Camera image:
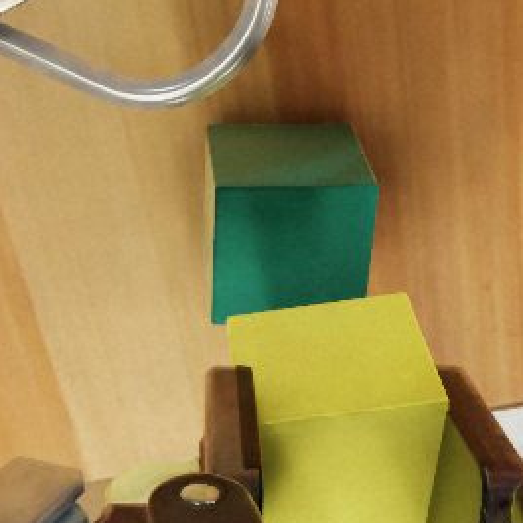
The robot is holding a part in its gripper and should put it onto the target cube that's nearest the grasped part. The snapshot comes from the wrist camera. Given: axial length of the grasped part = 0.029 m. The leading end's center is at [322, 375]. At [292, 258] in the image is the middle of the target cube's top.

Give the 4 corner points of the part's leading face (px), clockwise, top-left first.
[225, 315], [406, 290], [411, 431], [245, 453]
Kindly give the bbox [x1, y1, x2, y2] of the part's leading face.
[225, 290, 411, 453]
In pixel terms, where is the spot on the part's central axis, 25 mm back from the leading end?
[345, 473]
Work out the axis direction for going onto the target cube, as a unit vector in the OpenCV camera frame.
[-0.04, -0.53, 0.85]
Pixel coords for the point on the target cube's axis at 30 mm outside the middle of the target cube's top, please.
[316, 350]
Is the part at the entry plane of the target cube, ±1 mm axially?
no
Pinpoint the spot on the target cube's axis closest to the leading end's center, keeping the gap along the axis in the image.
[313, 339]
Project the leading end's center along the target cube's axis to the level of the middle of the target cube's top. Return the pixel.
[301, 292]
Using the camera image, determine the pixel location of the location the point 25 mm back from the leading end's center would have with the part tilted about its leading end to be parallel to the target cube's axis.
[347, 474]
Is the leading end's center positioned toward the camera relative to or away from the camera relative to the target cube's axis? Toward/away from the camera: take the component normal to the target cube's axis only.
away
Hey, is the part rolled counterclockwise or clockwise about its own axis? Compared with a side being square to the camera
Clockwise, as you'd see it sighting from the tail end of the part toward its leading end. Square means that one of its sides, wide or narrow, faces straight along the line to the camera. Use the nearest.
clockwise
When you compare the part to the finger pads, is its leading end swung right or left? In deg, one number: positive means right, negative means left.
1
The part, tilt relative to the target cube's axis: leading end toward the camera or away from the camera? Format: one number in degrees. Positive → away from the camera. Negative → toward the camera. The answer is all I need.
1
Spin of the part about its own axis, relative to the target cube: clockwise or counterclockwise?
counterclockwise
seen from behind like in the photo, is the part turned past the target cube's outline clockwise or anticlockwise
anticlockwise
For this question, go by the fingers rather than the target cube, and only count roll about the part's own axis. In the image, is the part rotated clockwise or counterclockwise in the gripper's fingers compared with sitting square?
counterclockwise
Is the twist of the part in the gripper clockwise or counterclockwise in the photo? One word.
counterclockwise
